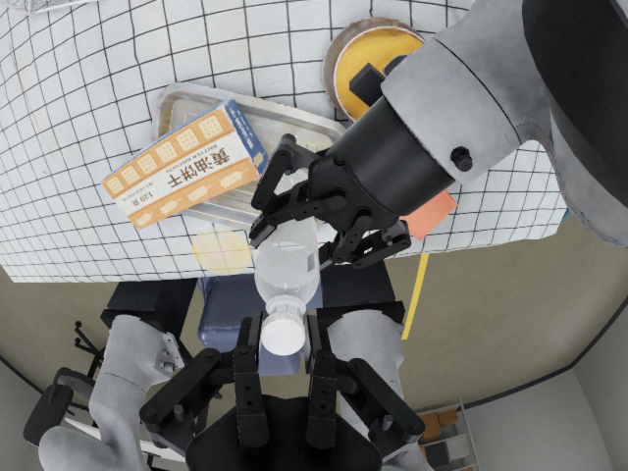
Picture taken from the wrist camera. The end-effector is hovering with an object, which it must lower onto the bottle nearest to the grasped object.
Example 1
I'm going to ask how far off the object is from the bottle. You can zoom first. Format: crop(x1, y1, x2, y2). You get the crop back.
crop(230, 260, 330, 360)
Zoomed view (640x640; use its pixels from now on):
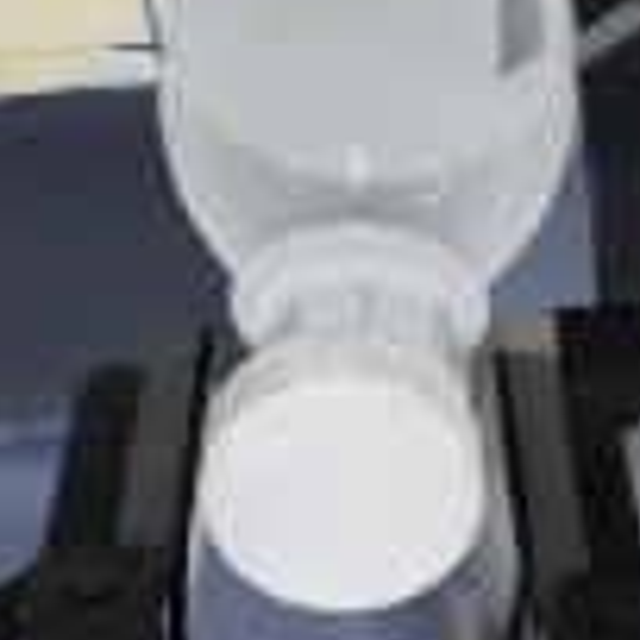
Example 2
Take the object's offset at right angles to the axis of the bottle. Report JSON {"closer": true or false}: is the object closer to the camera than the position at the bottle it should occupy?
{"closer": true}
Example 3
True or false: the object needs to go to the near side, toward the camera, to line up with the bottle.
False
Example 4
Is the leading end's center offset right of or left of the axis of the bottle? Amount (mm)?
left, 2.3 mm
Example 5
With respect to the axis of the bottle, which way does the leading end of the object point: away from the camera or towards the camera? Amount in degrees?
away, 24 deg
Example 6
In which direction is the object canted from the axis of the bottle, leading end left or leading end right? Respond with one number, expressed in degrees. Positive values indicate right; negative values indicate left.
-1
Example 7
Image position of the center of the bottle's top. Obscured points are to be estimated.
[364, 394]
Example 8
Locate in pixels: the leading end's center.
[342, 443]
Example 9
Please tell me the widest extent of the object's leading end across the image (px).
270 px
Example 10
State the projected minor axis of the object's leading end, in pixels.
225 px
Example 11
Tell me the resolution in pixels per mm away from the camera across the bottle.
5.0
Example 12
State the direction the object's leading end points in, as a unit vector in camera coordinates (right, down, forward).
[-0.09, -0.24, 0.97]
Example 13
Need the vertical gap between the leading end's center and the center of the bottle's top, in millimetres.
11.9 mm
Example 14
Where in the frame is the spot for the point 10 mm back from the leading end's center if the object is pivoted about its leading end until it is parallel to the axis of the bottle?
[339, 520]
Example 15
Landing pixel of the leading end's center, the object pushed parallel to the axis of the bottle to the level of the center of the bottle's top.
[345, 356]
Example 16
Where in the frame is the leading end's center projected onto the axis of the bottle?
[362, 479]
